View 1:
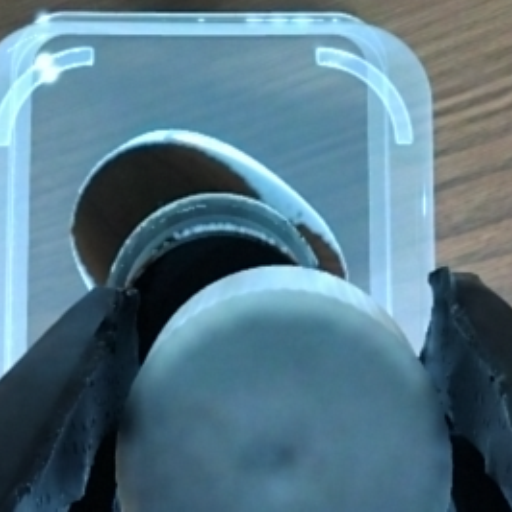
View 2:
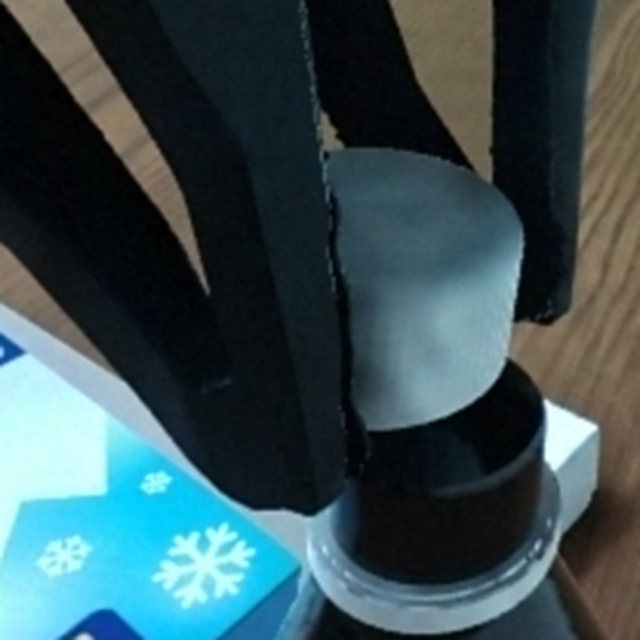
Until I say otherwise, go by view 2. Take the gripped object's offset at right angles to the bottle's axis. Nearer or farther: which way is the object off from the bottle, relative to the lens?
Nearer
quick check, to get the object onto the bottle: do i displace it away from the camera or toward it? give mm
away from the camera, 1.4 mm
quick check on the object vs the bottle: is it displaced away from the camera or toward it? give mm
toward the camera, 1.4 mm
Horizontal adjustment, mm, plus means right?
7.7 mm
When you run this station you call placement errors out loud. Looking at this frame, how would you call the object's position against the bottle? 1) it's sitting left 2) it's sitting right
1
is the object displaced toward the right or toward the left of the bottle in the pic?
toward the left
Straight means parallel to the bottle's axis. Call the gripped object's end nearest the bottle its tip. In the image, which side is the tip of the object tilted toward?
Left
